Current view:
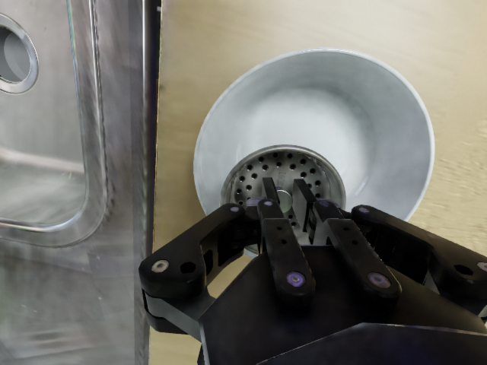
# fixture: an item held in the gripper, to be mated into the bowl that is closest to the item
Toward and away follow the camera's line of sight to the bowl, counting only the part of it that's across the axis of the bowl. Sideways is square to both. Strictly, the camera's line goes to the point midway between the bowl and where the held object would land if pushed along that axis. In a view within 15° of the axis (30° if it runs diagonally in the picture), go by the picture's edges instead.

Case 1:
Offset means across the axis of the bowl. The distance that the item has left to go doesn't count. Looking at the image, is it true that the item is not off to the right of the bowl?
Yes
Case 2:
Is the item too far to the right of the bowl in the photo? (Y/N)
N
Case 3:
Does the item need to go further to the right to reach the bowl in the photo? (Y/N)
Y
